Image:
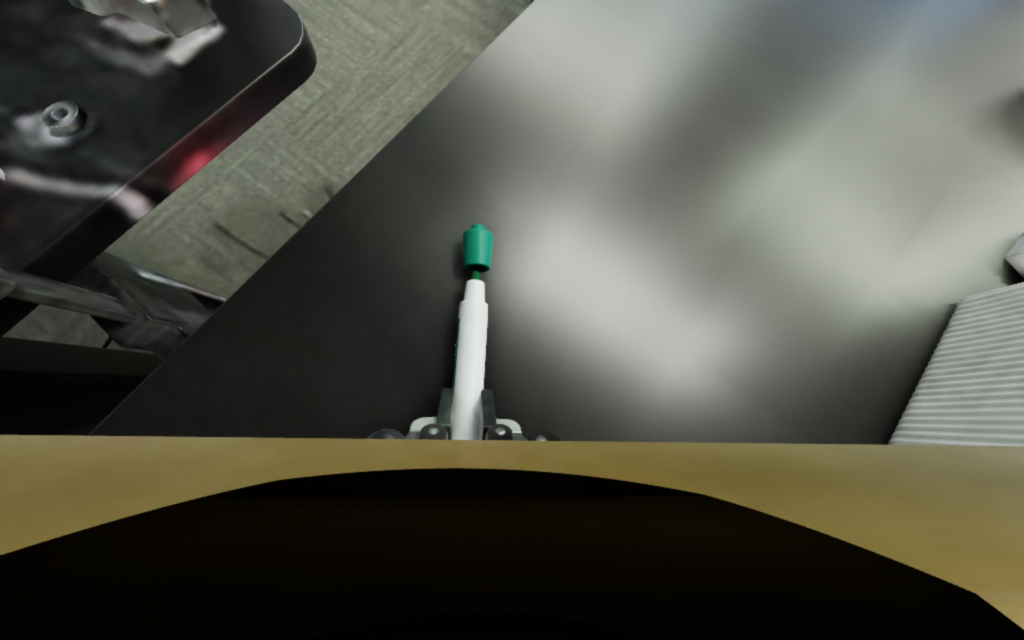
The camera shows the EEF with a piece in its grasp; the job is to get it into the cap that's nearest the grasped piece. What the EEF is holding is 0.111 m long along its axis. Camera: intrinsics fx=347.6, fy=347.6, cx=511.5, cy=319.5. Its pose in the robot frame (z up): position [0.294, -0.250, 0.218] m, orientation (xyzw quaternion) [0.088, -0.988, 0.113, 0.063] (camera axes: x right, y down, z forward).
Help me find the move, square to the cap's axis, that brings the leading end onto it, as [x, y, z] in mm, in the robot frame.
[-0.2, 0.0, -0.2]

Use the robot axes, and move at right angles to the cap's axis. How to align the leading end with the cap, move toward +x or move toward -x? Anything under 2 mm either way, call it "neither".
neither

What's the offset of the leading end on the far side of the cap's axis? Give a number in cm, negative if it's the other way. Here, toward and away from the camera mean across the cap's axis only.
-0.02

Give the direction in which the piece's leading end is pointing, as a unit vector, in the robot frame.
[0.12, -0.99, -0.01]

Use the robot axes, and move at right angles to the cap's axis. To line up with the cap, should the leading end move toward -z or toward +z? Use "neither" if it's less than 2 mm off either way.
neither
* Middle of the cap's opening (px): (476,268)
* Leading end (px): (476,271)
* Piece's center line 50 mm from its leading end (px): (470,350)
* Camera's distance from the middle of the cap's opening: 22.3 cm
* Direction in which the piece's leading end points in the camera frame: [0.04, -0.97, 0.23]
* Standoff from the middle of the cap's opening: 0.23 cm
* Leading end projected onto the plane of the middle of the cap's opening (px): (476,268)
